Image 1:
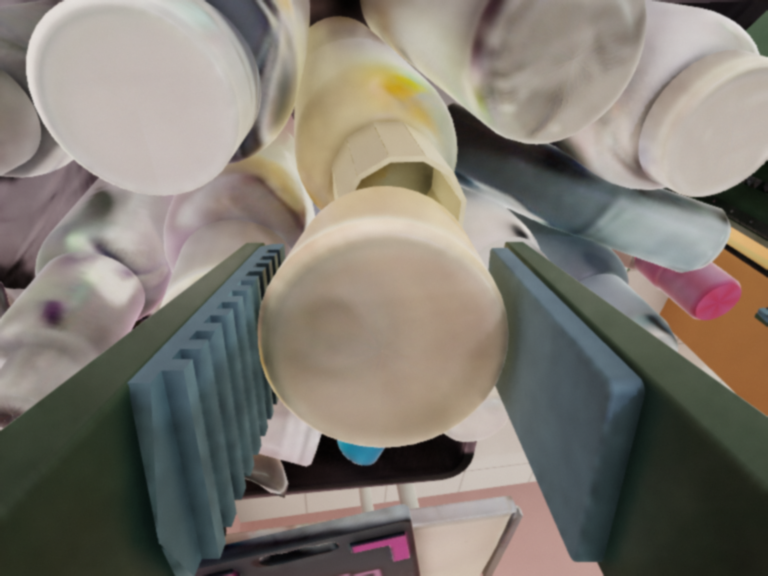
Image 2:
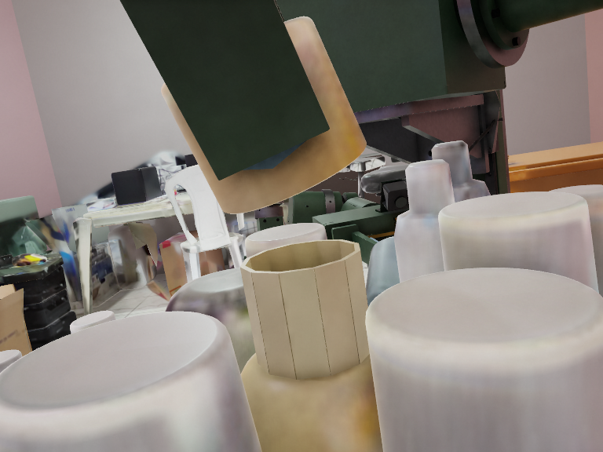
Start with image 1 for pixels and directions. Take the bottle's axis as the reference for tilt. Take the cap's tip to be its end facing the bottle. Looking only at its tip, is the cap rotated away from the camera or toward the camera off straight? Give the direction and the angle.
Away from the camera, 17°

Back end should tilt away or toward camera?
away

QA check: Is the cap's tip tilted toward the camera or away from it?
The tip is tilted 17° away from the camera.

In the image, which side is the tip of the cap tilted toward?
Right

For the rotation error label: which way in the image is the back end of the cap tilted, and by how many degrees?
Left, 4°

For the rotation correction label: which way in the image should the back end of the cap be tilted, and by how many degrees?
Right, 4°

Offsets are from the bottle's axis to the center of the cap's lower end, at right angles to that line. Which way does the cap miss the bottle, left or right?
left

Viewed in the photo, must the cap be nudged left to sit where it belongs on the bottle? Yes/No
No

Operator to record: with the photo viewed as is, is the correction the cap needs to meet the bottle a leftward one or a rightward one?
Rightward
